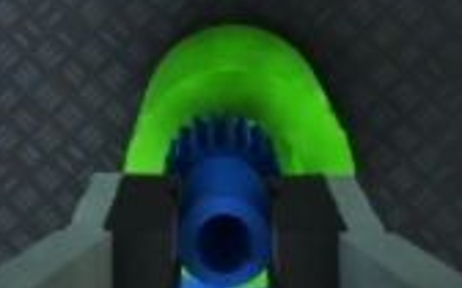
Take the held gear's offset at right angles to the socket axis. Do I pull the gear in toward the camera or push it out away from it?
Push it out away from the camera, 8 mm.
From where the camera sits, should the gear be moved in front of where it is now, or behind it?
behind
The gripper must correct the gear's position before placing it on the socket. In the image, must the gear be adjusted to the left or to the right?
To the right
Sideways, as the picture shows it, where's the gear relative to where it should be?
Too far left
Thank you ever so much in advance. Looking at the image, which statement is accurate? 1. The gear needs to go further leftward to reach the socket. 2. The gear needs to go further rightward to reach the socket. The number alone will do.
2
